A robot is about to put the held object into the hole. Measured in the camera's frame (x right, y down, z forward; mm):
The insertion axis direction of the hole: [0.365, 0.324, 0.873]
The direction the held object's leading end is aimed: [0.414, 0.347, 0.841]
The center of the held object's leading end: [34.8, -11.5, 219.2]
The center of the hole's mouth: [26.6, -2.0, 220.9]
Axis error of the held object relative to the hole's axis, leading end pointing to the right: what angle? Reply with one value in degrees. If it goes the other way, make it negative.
3
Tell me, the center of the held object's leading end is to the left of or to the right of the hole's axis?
Right
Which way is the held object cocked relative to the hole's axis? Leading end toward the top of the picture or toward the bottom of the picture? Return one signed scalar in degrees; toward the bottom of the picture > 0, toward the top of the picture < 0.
2
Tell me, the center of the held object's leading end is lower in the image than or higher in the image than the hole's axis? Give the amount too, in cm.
0.83 cm higher
